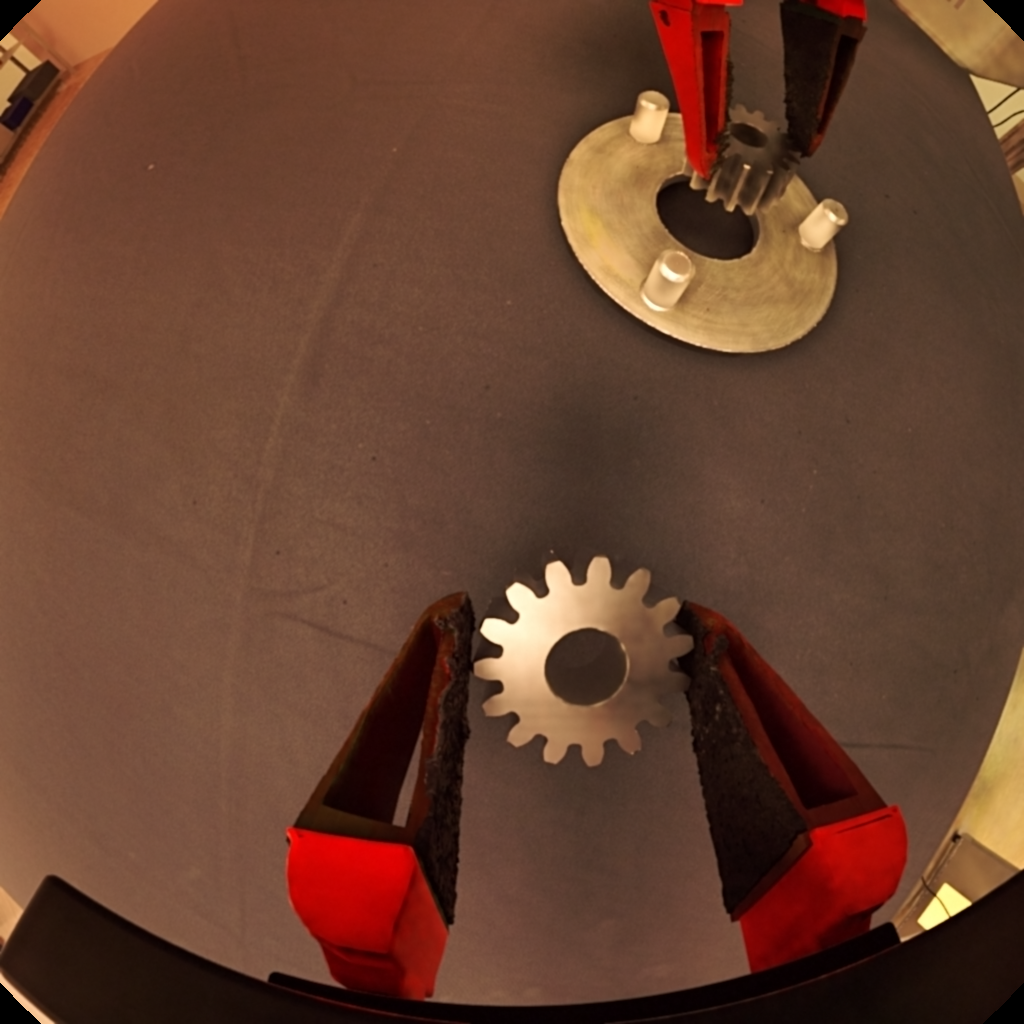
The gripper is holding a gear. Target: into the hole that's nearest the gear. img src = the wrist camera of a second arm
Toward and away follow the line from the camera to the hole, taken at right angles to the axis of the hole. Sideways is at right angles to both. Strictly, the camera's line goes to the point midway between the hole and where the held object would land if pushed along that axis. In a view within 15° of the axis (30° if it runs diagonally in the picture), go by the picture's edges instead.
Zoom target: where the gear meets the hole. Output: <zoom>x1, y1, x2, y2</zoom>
<zoom>620, 140, 810, 330</zoom>
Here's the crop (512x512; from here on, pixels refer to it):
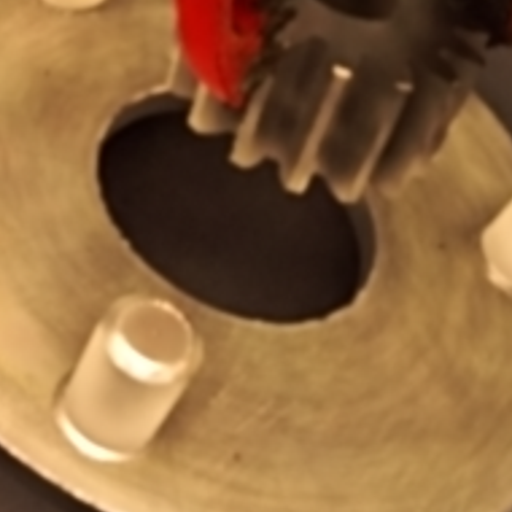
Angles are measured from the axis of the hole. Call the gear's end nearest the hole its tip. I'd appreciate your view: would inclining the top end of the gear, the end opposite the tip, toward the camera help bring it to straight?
Yes
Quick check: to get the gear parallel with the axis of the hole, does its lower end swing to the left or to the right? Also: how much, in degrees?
Left, 6°
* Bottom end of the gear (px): [301, 102]
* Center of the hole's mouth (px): [241, 197]
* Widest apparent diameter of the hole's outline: 304 px
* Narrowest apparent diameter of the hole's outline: 206 px
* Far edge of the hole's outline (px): [291, 114]
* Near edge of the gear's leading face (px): [256, 177]
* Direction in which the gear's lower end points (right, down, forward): [0.09, 0.11, 0.99]
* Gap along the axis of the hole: 2.79 cm
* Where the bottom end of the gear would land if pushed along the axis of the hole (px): [244, 199]
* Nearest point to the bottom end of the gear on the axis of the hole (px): [299, 100]
